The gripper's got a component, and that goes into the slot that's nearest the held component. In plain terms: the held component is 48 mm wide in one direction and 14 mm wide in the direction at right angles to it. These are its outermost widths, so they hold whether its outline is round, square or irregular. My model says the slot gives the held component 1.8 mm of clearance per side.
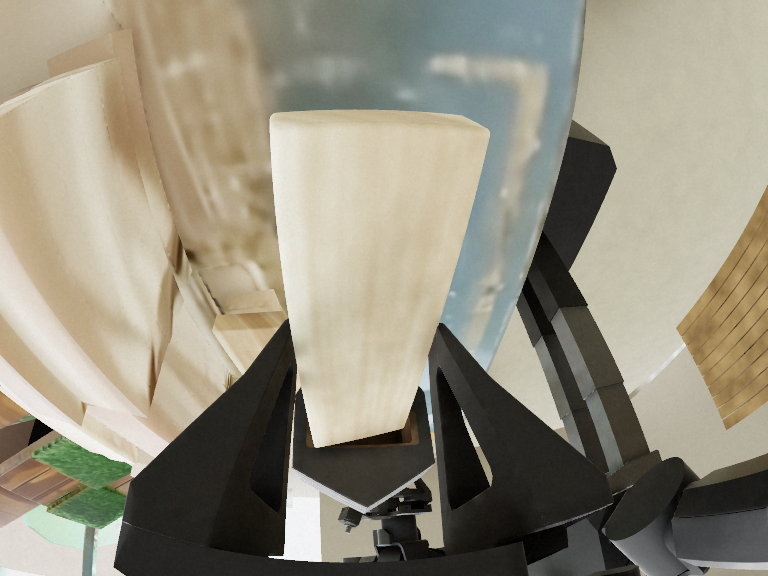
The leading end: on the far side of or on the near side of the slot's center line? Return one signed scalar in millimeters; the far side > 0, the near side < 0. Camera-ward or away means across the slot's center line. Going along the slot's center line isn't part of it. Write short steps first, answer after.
Leading end at (357, 427), slot at (362, 429)
Gap along the axis ≈ 1.9 mm
Pushed straight in, it lands at (357, 428)
Its miss has a component of 0.1 px to the far side
Scale that way ≈ 1.74 px/mm
Offset = 0.1 / 1.74 = 0.1 mm
Answer: +0.1
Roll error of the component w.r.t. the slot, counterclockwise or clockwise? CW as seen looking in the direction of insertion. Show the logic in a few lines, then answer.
Across its leading end, its midline runs from (312, 436) to (400, 417)
Matched to the slot, that would run from (311, 427) to (402, 426)
So it's rolled about 13° counterclockwise
Answer: Counterclockwise
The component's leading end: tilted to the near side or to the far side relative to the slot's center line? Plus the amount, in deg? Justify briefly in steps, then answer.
If it were straight, the component would be seen about 20° from end-on
It's seen about 24° from end-on
Its tail end leans 24 - 20 = 4° to the far side, so its leading end points to the near side
Answer: 4° to the near side
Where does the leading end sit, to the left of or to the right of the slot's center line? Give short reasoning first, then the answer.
Leading end at (357, 427), slot at (362, 429)
Gap along the axis ≈ 1.9 mm
Pushed straight in, it lands at (357, 428)
Its miss has a component of 5.2 px left
Scale that way ≈ 1.9 px/mm
Offset = 5.2 / 1.9 = 2.7 mm
Answer: Left
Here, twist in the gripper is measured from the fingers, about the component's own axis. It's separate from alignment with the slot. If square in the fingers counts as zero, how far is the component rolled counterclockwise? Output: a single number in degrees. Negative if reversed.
+15
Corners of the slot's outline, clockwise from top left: (313, 414), (408, 412), (412, 442), (313, 445)
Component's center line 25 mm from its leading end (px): (358, 406)
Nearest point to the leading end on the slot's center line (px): (362, 428)
